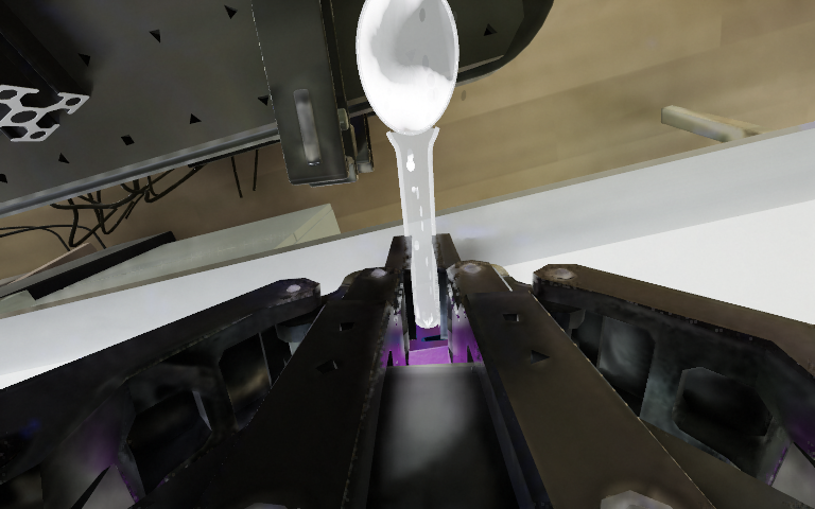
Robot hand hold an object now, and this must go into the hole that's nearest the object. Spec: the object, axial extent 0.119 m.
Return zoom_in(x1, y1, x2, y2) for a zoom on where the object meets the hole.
zoom_in(360, 230, 500, 370)
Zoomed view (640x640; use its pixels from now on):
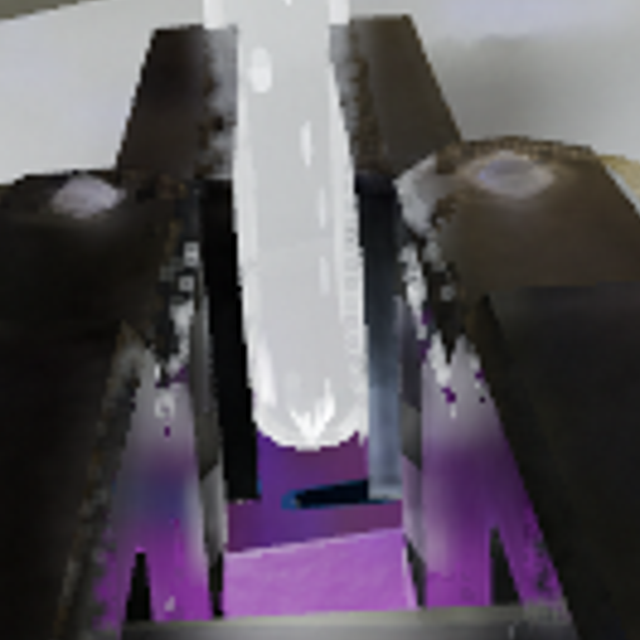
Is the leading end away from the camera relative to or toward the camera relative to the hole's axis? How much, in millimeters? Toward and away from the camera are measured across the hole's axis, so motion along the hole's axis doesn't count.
Away, 2 mm
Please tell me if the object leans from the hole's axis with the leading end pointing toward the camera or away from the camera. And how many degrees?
Away, 15 degrees
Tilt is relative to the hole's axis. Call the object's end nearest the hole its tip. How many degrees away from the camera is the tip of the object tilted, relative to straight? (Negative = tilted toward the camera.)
15°
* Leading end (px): (312, 442)
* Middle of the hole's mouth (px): (356, 493)
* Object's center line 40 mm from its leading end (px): (286, 98)
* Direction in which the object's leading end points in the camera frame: [0.09, 0.82, 0.56]
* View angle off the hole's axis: 55 degrees
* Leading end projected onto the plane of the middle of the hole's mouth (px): (322, 488)
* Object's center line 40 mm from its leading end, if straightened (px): (235, 53)
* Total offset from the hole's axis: 4 mm
